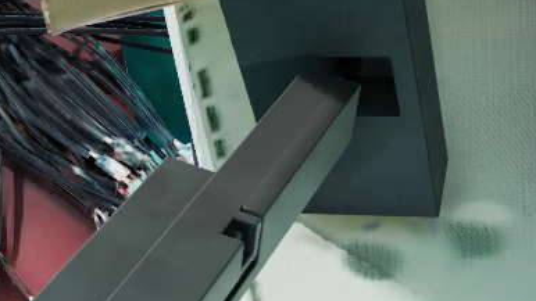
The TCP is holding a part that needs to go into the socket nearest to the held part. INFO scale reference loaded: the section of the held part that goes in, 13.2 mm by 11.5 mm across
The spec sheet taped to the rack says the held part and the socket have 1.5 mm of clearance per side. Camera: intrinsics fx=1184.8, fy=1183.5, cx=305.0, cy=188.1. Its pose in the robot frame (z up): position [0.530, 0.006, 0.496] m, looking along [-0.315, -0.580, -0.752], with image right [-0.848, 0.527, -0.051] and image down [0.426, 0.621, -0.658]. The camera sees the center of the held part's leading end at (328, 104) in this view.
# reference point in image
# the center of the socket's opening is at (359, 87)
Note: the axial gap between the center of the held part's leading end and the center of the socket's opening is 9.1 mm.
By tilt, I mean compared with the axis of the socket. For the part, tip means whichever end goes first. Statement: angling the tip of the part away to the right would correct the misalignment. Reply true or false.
false
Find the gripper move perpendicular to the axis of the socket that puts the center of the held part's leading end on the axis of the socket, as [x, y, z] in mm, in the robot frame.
[-3.3, 3.1, -3.6]
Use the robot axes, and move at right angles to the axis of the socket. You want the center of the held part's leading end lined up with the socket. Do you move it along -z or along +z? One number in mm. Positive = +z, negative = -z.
-3.6
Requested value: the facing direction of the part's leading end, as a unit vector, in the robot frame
[-0.75, -0.59, -0.30]
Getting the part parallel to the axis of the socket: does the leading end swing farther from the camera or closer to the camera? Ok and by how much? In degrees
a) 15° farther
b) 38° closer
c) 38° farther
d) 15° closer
d
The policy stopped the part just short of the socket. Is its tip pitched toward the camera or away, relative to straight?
Its tip is pitched away from the camera.
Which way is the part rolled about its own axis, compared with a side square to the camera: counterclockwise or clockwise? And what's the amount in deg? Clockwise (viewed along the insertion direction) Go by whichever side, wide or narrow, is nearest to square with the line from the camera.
counterclockwise, 24°
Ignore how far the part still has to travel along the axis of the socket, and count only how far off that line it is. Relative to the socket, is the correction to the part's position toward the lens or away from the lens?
Away from the lens
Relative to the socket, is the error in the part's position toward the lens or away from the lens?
Toward the lens
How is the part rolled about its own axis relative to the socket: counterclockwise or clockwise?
clockwise
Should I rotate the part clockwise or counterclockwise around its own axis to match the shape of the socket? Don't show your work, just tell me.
counterclockwise
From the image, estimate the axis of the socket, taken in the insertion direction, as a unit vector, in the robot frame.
[-0.68, -0.73, 0.00]
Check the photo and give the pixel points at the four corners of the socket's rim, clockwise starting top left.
(317, 57), (390, 56), (400, 116), (331, 116)
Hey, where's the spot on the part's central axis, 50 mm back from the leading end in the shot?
(223, 240)
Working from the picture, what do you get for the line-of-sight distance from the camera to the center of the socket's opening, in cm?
23.6 cm
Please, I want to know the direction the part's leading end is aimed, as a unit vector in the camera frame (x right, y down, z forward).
[0.35, -0.49, 0.80]
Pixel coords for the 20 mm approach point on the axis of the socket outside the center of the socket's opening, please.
(342, 160)
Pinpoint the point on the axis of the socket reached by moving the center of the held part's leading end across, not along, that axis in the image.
(352, 119)
